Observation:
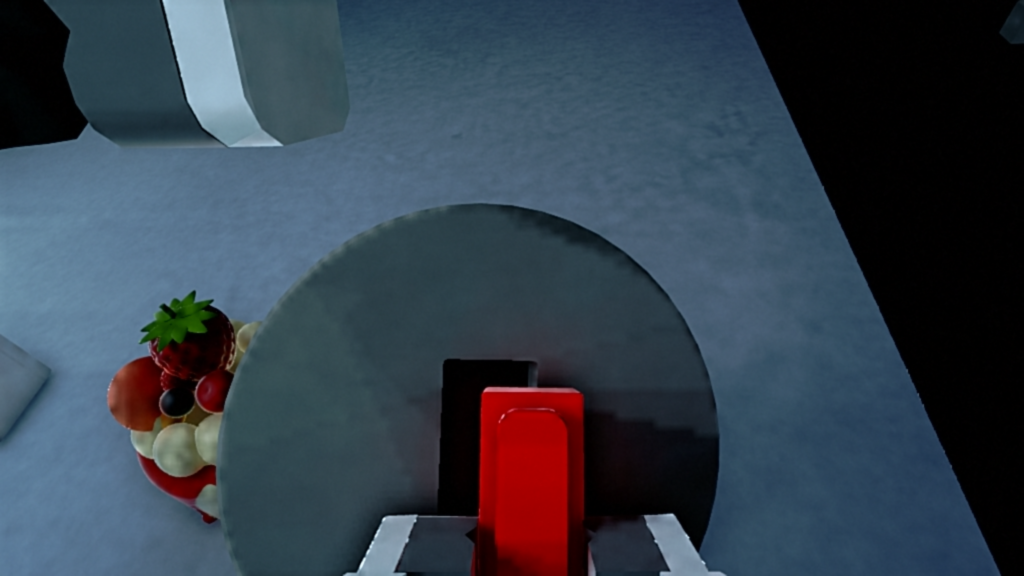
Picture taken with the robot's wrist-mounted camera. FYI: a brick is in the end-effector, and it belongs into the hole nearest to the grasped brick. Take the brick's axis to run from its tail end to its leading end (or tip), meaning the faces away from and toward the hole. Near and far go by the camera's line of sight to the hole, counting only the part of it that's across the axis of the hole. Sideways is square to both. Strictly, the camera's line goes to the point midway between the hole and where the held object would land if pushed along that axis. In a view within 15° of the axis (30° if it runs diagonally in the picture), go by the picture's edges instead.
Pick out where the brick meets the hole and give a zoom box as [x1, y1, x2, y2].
[340, 236, 680, 576]
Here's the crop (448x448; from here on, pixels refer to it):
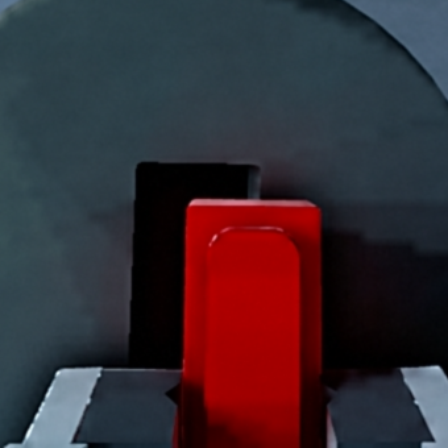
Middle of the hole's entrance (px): (195, 286)
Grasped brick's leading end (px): (249, 323)
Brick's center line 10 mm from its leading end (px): (252, 344)
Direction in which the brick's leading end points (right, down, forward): [0.00, 0.13, 0.99]
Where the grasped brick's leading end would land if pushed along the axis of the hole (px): (245, 317)
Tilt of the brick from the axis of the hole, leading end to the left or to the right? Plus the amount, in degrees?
Right, 6.3 degrees
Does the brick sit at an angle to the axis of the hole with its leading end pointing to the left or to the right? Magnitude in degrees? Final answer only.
Right, 6.3 degrees
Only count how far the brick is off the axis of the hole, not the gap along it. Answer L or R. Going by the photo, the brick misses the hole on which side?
R
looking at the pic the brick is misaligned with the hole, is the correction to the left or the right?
to the left
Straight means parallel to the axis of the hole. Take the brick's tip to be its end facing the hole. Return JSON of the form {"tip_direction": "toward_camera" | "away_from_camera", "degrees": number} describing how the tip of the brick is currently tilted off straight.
{"tip_direction": "away_from_camera", "degrees": 8.6}
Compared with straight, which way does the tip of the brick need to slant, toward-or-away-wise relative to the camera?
Toward the camera
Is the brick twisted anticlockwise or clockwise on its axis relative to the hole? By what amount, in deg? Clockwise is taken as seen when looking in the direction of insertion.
Anticlockwise, 0.8 degrees
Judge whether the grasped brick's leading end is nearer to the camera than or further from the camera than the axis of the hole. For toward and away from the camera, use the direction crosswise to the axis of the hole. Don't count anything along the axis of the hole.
Further
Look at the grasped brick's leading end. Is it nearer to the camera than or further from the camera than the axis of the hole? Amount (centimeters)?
Further, 0.72 cm
